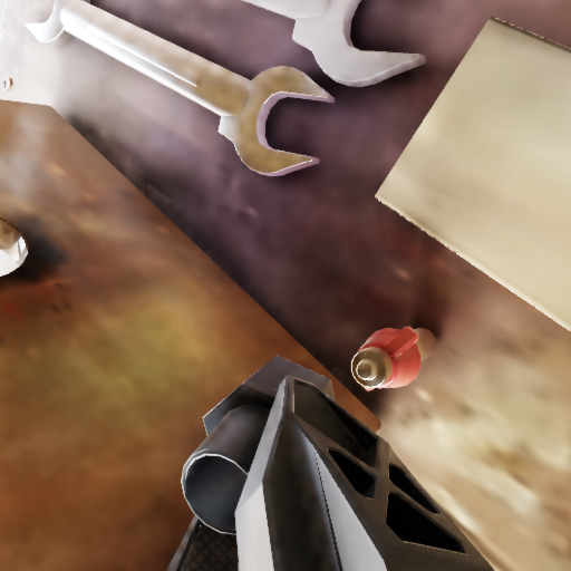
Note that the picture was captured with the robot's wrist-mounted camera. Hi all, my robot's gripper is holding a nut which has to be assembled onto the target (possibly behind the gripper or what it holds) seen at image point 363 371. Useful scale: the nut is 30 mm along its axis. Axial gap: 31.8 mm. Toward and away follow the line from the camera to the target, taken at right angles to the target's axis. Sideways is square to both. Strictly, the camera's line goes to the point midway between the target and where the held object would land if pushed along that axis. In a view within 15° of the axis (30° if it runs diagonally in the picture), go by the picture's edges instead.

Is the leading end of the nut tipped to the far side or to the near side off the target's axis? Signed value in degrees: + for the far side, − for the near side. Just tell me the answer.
5.0
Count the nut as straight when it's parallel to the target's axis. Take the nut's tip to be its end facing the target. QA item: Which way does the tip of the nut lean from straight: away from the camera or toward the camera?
The tip leans 5.0° away from the camera.
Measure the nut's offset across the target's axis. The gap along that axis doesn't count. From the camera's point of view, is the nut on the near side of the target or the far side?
The far side.
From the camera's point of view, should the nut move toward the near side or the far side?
Toward the near side.
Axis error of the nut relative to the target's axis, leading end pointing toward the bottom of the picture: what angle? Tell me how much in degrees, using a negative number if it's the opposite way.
-12.8
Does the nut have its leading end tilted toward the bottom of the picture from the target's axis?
no
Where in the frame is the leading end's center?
(289, 409)
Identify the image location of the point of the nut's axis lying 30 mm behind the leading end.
(219, 493)
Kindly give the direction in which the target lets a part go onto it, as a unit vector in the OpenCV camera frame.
[0.55, -0.04, 0.84]
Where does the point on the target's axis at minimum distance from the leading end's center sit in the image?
(303, 401)
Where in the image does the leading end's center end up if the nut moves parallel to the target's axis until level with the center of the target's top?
(352, 377)
